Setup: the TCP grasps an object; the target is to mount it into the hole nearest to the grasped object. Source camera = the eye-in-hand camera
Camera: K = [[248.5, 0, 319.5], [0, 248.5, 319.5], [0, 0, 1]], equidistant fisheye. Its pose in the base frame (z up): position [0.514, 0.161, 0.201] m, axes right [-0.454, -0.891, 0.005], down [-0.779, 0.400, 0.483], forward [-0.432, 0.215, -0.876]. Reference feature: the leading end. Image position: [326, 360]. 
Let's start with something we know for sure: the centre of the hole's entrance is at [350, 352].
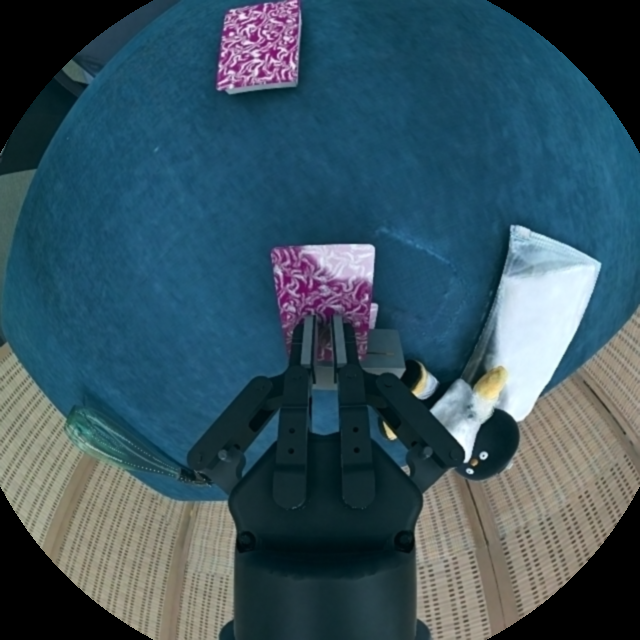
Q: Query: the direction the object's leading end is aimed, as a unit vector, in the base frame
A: [-0.90, 0.41, -0.14]

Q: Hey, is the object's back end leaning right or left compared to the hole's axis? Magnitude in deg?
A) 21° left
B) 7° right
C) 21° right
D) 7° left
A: D

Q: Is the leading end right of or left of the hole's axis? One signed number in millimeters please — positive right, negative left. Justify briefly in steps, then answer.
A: Leading end at [326, 360], hole at [350, 352]
Gap along the axis ≈ 3.5 mm
Pushed straight in, it lands at [326, 363]
Its miss has a component of 21.8 px left
Scale that way ≈ 1.31 px/mm
Offset = 21.8 / 1.31 = 16.6 mm
=> -16.6

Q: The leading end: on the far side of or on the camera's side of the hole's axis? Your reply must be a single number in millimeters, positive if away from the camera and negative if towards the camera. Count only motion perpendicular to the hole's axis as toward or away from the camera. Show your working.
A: Leading end at [326, 360], hole at [350, 352]
Gap along the axis ≈ 3.5 mm
Pushed straight in, it lands at [326, 363]
Its miss has a component of 15.2 px towards the camera
Scale that way ≈ 1.08 px/mm
Offset = 15.2 / 1.08 = 14.1 mm
=> -14.1

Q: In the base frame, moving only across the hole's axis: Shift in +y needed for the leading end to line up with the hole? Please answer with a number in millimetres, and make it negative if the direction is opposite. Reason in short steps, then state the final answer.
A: Move right ≈ 16.7 mm, along [-0.54, -0.83, 0.18]
Move away from the camera ≈ 14.0 mm, along [0.19, -0.32, -0.93]
y: 16.7 × -0.83 + 14.0 × -0.32 = -18.3 mm
=> -18.3

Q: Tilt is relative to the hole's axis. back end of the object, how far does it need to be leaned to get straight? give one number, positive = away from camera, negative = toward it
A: -10°

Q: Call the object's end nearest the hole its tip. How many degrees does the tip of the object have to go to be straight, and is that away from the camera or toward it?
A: 10°, away from the camera

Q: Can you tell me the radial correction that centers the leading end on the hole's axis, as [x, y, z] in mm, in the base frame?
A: [-6.3, -18.3, -10.1]

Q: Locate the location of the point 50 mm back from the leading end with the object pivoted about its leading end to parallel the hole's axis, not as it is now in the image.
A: [331, 314]
